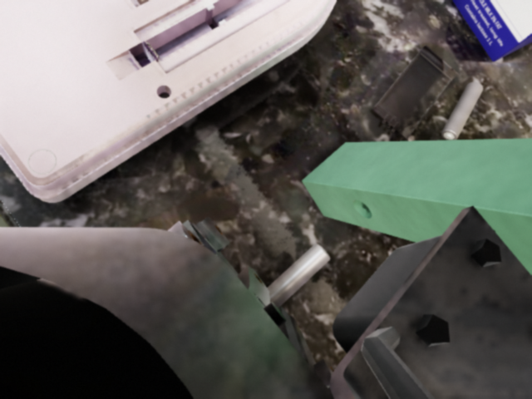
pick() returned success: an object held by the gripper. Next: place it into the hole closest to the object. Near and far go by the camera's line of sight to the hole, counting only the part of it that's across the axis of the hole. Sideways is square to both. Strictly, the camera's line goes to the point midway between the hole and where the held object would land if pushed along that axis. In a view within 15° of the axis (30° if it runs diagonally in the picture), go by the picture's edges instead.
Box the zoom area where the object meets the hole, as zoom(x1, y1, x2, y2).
zoom(250, 160, 390, 300)
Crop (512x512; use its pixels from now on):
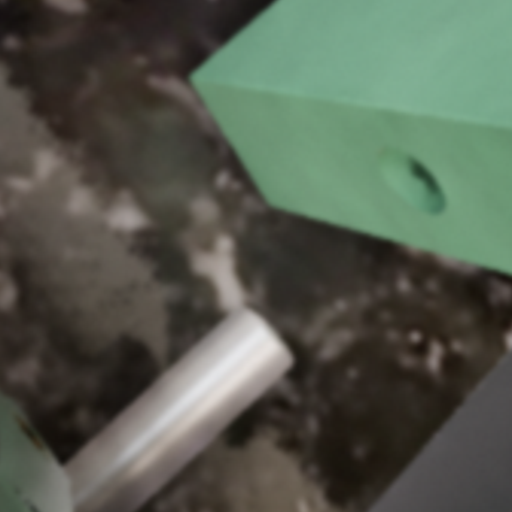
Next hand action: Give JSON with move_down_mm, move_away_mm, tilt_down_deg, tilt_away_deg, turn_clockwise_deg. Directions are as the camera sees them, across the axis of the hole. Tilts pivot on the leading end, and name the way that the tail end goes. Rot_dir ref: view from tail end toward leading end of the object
{"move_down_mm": -1.5, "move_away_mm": -11.7, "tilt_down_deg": 1, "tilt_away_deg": -8, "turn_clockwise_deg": 0}
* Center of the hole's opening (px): [410, 180]
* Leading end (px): [269, 331]
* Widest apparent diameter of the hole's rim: 89 px
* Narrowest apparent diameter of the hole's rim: 38 px
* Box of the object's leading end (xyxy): [242, 302, 297, 361]
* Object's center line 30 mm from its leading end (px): [100, 487]
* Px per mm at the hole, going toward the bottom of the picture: 7.9
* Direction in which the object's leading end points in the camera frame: [0.75, -0.66, 0.12]
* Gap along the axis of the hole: 24 mm
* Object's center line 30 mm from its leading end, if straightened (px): [104, 489]
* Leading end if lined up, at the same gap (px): [281, 304]
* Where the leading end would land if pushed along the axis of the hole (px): [392, 214]
